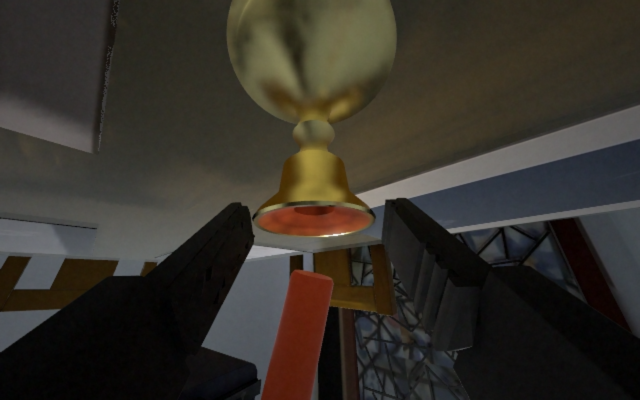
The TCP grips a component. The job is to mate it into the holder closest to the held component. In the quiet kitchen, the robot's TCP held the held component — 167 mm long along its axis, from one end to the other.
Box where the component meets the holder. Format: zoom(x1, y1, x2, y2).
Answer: zoom(170, 100, 470, 400)
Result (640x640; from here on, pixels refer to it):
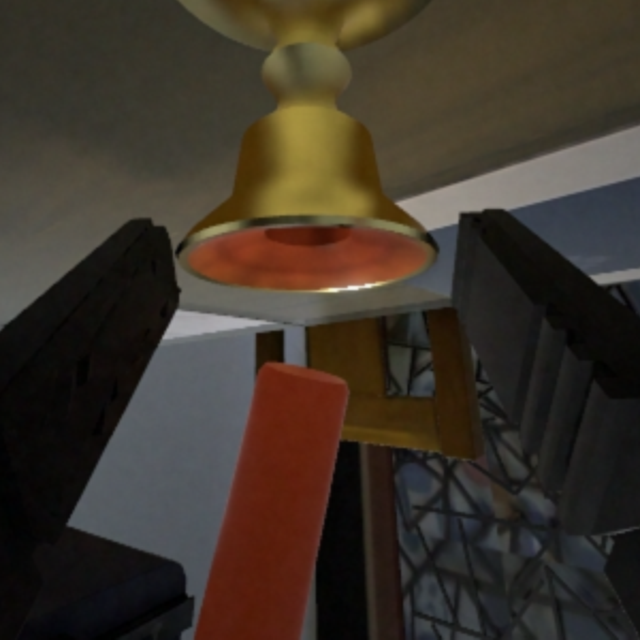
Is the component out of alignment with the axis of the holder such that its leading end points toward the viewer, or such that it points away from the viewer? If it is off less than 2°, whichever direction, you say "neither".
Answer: toward
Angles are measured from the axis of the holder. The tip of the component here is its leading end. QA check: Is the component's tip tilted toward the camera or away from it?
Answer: The tip is tilted 8° toward the camera.
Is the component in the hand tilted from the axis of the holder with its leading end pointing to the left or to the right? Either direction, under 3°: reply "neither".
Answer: right
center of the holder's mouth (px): [308, 267]
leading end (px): [305, 372]
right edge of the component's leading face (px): [350, 382]
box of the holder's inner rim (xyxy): [192, 229, 422, 290]
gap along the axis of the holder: 14 mm
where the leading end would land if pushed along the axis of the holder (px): [304, 267]
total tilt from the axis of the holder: 16°
